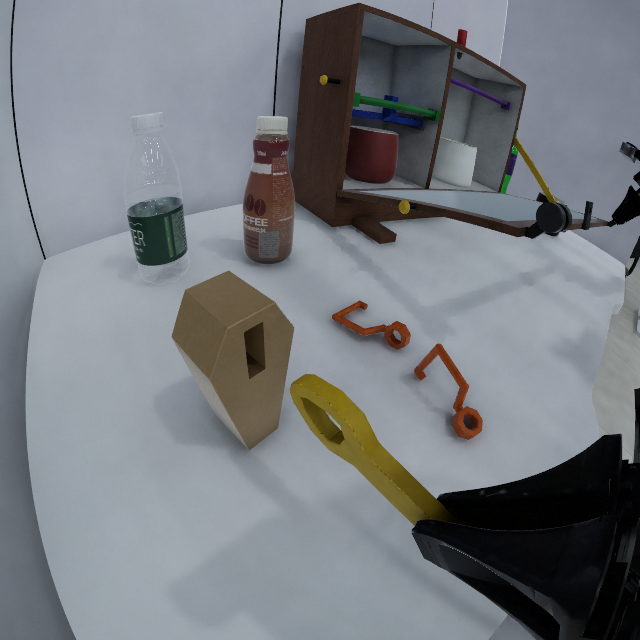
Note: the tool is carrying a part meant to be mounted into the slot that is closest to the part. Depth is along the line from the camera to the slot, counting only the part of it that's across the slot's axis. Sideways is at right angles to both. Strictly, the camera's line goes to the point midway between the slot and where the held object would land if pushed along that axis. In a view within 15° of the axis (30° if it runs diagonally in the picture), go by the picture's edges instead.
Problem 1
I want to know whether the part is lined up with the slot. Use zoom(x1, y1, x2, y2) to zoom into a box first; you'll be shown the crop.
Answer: zoom(170, 240, 540, 610)
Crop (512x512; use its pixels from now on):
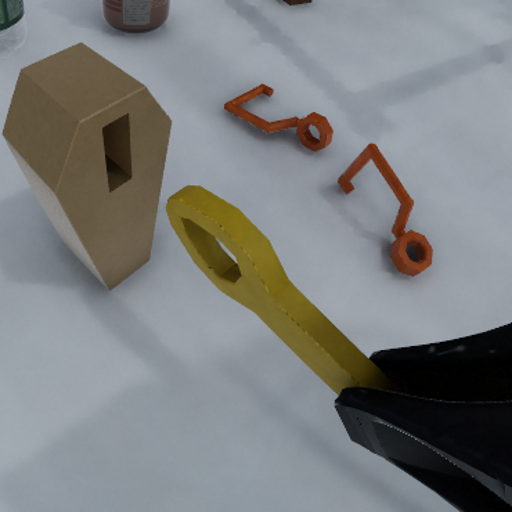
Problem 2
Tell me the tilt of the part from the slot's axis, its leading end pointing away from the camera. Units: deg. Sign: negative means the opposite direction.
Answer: -9
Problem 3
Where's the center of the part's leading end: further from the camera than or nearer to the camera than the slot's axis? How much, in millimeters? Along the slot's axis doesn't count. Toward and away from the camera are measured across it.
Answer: 1 mm further
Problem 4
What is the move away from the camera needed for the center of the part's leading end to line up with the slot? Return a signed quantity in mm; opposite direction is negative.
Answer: -1
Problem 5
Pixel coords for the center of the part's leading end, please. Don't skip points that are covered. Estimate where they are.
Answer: (176, 196)
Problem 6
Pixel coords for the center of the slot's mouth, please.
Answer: (118, 155)
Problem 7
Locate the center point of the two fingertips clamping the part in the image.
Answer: (365, 394)
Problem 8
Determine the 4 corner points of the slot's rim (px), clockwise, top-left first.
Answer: (102, 127), (128, 112), (132, 178), (109, 193)
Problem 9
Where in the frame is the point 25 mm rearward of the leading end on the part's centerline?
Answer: (233, 257)
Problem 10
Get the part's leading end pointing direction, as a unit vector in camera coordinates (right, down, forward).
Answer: [-0.67, -0.65, 0.36]
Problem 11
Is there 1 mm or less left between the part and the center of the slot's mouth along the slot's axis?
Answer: No
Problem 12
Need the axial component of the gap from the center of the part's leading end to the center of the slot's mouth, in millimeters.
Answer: 25
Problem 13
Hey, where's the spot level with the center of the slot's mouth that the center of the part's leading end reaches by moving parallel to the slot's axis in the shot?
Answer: (122, 152)
